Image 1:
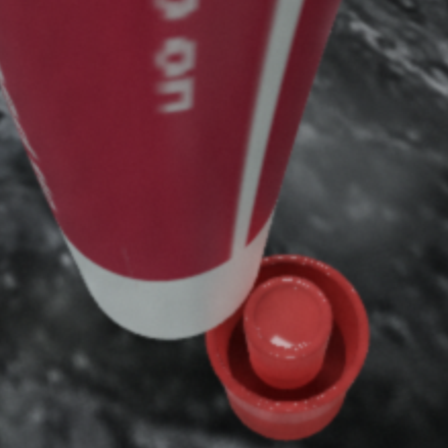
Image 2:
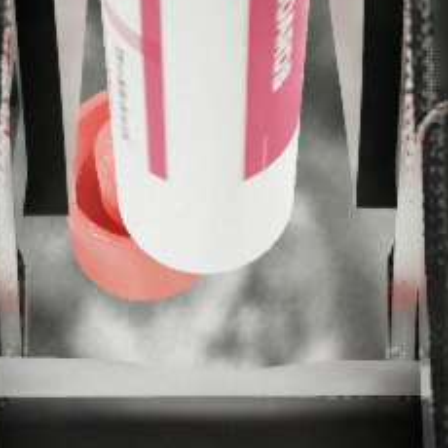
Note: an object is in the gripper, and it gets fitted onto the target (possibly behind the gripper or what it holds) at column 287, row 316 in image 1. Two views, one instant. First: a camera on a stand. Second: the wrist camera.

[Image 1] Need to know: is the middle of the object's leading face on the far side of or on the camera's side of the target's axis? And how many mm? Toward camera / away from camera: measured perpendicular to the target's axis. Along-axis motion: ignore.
far side, 4 mm

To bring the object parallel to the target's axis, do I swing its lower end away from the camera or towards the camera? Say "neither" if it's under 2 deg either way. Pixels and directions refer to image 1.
towards

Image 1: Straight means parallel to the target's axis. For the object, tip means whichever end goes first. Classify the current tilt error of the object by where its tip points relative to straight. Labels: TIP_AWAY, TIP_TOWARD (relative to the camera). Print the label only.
TIP_AWAY

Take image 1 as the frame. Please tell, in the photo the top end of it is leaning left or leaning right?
right

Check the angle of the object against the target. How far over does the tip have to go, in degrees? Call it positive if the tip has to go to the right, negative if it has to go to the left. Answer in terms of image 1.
+4°
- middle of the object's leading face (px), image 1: [171, 250]
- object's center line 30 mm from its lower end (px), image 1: [160, 82]
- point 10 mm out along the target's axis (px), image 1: [289, 281]
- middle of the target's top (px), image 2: [140, 148]
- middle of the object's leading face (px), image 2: [205, 196]
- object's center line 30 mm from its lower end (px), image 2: [205, 41]
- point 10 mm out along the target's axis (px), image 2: [138, 113]
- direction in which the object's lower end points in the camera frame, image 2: [-0.04, 0.54, 0.84]
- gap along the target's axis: 12 mm
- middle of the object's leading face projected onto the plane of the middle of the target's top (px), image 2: [205, 234]
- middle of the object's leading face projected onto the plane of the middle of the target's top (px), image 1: [184, 296]

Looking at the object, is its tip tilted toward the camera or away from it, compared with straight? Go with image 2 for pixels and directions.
toward

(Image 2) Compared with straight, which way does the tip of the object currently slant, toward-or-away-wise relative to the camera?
Toward the camera
